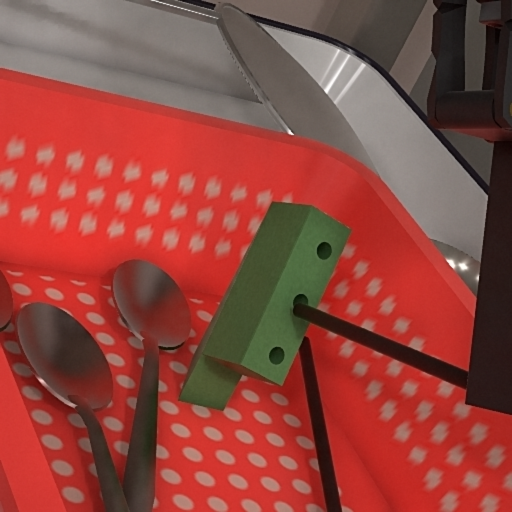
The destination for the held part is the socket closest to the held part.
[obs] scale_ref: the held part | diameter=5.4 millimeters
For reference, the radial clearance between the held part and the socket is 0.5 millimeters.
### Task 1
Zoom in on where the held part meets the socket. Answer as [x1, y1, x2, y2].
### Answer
[260, 240, 360, 340]
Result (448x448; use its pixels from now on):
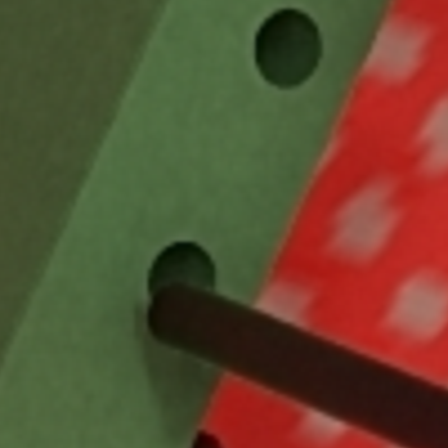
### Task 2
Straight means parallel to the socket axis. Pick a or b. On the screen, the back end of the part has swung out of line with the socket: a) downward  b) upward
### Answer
a
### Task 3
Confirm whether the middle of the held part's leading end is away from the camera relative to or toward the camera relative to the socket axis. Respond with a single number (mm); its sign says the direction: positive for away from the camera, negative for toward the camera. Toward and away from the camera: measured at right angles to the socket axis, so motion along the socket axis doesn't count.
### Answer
-1.9
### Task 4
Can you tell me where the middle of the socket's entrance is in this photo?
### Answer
x=182, y=281
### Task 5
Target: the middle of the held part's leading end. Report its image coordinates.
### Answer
x=175, y=313
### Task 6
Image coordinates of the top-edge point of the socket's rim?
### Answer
x=190, y=242
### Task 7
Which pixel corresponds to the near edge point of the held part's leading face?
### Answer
x=146, y=307
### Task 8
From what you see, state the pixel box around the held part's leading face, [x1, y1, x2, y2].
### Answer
[145, 279, 204, 346]
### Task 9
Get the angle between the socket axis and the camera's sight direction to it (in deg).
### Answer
33°
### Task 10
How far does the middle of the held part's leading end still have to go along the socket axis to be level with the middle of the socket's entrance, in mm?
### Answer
2.8 mm
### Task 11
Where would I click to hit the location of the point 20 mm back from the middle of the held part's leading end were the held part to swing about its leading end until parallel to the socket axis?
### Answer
x=317, y=342
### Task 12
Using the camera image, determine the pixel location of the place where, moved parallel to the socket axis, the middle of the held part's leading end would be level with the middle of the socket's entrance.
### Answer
x=155, y=308
